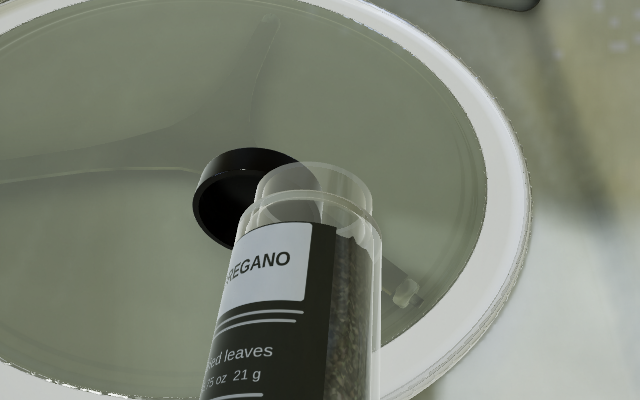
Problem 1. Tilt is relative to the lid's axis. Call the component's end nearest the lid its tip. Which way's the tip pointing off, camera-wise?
Toward the camera.
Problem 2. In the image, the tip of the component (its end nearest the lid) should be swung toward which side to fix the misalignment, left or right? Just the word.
right
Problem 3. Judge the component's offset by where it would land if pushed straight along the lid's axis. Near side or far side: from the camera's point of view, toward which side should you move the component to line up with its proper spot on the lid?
Far side
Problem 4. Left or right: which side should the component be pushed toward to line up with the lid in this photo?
left
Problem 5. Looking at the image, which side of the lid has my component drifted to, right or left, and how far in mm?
Right, 17.7 mm
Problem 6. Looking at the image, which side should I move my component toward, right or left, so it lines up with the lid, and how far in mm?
Left, 17.7 mm
